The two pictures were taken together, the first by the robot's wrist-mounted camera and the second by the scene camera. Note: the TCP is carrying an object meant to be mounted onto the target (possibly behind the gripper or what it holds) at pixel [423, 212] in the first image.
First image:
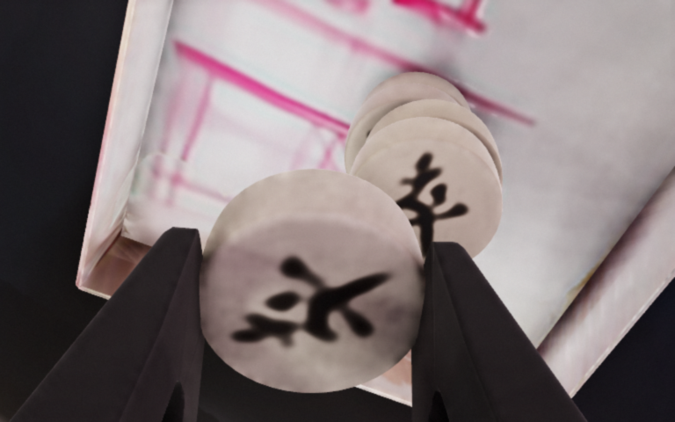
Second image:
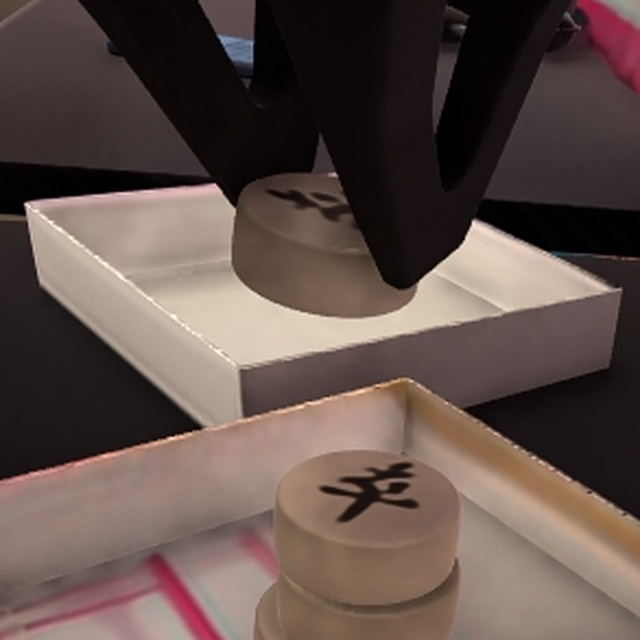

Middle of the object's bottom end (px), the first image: (313, 259)
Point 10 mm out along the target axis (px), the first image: (424, 244)
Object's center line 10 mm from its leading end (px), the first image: (311, 310)
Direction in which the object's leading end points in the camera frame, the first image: [-0.02, -0.51, 0.86]
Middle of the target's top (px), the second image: (370, 491)
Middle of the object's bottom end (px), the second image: (324, 276)
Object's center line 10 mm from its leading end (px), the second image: (335, 211)
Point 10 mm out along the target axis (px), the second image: (375, 429)
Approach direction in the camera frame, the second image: [-0.11, 0.89, 0.44]
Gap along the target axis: 26.5 mm
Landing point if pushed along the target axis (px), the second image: (315, 440)
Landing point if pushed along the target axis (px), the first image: (335, 167)
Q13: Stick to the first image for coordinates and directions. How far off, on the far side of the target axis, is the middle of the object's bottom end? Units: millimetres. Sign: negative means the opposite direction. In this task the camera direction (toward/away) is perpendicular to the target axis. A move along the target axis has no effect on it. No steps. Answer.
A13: -6.9
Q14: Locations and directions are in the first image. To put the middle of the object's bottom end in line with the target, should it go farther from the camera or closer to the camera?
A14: Farther
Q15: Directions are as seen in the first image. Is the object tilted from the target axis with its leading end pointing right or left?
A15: Left
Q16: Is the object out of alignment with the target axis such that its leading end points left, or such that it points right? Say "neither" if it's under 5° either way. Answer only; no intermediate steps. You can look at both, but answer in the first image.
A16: Left
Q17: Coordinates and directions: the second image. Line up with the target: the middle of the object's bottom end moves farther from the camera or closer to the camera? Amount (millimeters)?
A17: 14.3 mm closer
